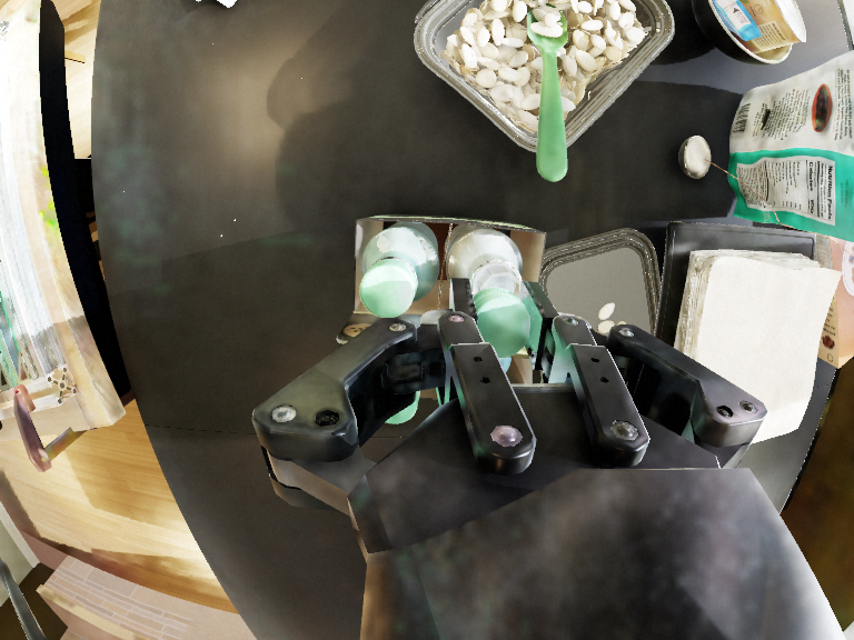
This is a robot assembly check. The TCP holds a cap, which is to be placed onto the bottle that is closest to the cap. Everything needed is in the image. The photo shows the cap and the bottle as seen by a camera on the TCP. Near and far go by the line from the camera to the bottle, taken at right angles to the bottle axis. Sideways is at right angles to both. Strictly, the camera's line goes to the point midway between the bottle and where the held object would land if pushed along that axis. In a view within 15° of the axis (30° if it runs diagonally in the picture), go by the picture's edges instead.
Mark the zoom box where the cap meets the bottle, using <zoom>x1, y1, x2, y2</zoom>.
<zoom>430, 260, 550, 380</zoom>
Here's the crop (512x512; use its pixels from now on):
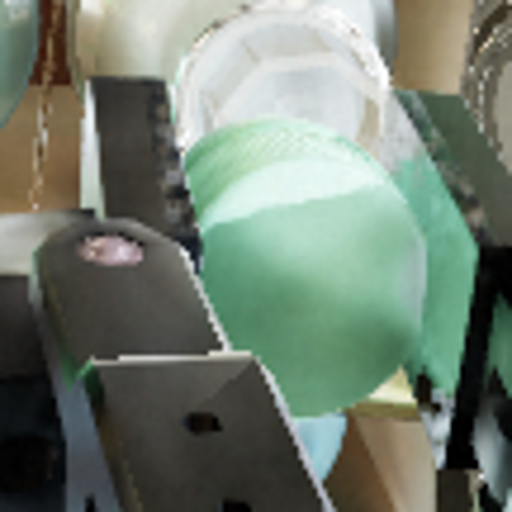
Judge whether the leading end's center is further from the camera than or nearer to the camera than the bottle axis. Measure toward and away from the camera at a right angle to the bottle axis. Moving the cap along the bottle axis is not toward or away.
further
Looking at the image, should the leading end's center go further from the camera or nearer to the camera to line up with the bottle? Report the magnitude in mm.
nearer, 1.8 mm
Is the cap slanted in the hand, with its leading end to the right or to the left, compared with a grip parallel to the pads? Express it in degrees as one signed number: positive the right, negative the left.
-0.2
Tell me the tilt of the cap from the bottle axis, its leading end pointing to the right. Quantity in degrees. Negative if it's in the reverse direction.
-1.8
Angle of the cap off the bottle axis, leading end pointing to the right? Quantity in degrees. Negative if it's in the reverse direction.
-1.8
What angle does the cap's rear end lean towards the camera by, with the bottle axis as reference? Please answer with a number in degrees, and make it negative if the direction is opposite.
+0.7
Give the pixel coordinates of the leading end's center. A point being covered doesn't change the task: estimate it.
(268, 237)
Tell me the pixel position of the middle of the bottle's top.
(305, 144)
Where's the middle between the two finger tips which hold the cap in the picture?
(265, 177)
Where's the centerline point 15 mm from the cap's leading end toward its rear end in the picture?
(293, 281)
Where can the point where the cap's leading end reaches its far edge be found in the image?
(324, 340)
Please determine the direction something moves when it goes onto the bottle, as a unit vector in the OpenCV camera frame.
[0.02, -0.30, 0.95]
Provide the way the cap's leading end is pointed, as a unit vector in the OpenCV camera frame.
[0.00, -0.28, 0.96]
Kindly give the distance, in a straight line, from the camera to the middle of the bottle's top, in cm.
18.6 cm
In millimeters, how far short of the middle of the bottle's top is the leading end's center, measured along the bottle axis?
16.2 mm
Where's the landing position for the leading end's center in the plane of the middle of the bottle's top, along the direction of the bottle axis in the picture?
(248, 194)
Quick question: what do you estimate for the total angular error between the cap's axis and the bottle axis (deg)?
2.0 degrees
